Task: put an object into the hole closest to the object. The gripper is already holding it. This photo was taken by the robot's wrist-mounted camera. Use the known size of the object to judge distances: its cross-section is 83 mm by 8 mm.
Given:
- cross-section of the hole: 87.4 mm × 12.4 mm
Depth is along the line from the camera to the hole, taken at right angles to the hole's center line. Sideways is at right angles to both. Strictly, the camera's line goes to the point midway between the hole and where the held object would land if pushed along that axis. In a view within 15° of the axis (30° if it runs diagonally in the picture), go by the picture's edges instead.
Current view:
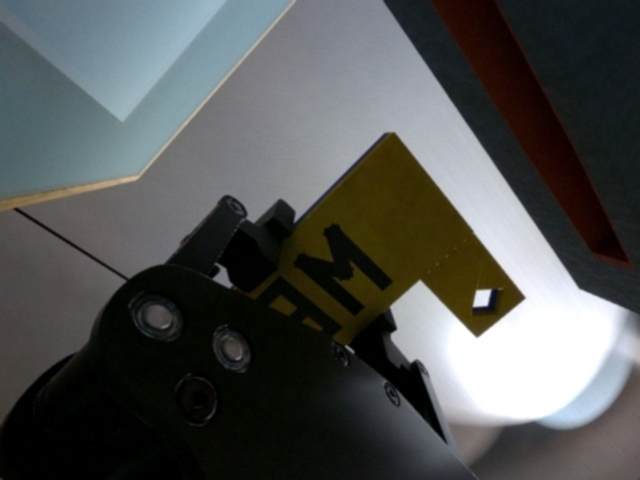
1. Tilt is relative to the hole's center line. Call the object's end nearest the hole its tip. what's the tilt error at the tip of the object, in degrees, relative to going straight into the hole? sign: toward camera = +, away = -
+4°

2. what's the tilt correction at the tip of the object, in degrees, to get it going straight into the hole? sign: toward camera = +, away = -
-4°

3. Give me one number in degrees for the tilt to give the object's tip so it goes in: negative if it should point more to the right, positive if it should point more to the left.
+3°

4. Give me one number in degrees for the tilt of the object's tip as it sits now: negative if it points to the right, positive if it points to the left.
-3°

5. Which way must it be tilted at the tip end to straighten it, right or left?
left

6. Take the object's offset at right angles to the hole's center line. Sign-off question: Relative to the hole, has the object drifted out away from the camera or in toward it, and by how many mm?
Out away from the camera, 35 mm

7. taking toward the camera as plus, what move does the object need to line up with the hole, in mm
+35 mm

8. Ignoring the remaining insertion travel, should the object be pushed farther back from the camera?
No.
